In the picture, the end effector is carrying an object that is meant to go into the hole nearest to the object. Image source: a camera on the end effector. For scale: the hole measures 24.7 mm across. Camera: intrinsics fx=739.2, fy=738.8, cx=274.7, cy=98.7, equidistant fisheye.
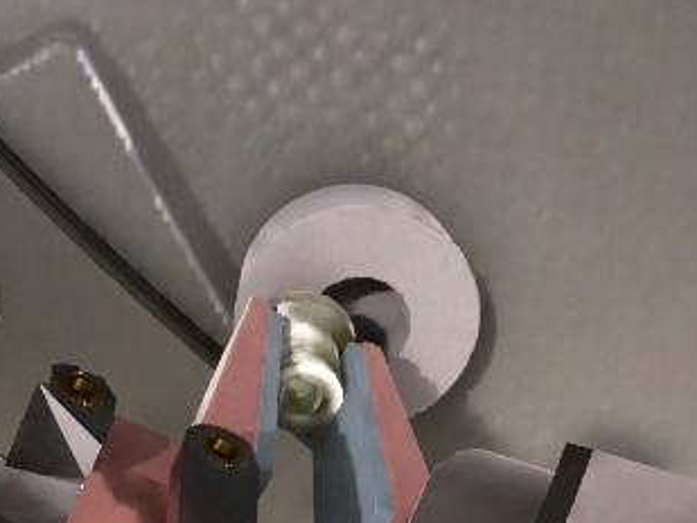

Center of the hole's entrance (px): (358, 325)
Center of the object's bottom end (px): (300, 339)
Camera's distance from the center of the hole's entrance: 17.7 cm
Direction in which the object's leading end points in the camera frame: [0.03, -0.10, 0.99]
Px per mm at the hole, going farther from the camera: 3.8
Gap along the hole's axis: 8.9 mm
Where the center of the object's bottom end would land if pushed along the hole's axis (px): (300, 323)
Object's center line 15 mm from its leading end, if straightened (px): (301, 368)
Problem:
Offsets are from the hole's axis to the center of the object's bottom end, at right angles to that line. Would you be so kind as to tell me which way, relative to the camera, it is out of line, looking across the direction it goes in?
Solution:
Toward the camera
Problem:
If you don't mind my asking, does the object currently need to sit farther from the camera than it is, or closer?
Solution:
farther
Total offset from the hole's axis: 13.9 mm
